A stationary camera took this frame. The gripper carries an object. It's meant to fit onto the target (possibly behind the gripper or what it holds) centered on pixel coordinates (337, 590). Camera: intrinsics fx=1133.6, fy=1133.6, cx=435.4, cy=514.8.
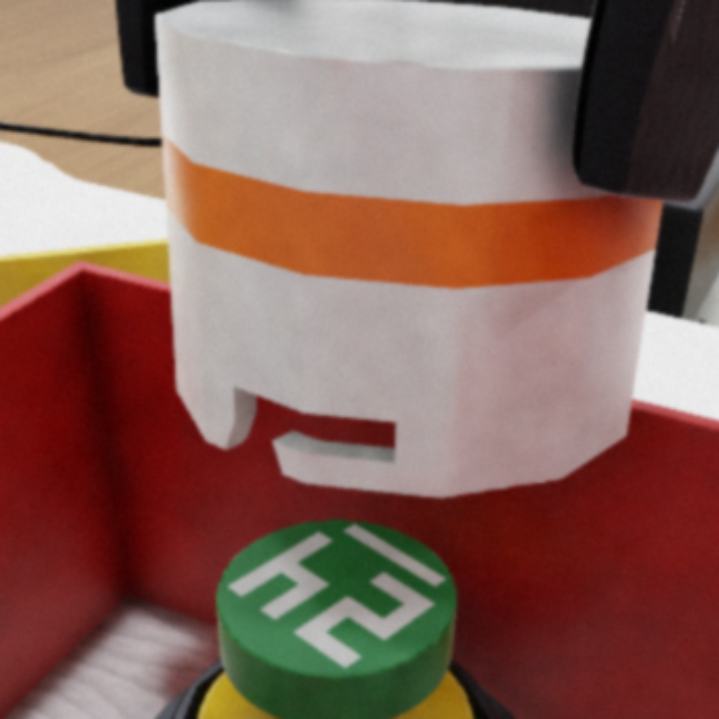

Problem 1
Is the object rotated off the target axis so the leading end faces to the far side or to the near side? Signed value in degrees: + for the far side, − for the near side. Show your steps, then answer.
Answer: If it were straight, the object would be seen about 60° from end-on
It's seen about 67° from end-on
Its upper end leans 67 - 60 = 7° to the far side, so its leading end points to the near side
Answer: -7
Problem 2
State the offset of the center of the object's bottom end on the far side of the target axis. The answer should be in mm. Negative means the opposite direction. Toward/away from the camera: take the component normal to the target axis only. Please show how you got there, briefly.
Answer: Leading end at (406, 391), target at (337, 590)
Gap along the axis ≈ 19.7 mm
Pushed straight on, it lands at (400, 502)
Its miss has a component of 89.3 px to the far side
Scale that way ≈ 4.24 px/mm
Offset = 89.3 / 4.24 = 21.1 mm
Answer: 21.1
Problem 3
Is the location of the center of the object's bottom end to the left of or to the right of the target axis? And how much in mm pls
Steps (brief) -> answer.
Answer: Leading end at (406, 391), target at (337, 590)
Gap along the axis ≈ 19.7 mm
Pushed straight on, it lands at (400, 502)
Its miss has a component of 60.0 px right
Scale that way ≈ 6.87 px/mm
Offset = 60.0 / 6.87 = 8.7 mm
Answer: Right, 8.7 mm
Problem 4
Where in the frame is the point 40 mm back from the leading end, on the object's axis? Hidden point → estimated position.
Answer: (421, 97)
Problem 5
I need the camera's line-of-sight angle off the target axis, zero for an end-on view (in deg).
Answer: 50 deg
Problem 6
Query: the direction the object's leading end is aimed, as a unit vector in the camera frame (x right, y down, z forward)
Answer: [-0.06, 0.87, 0.49]
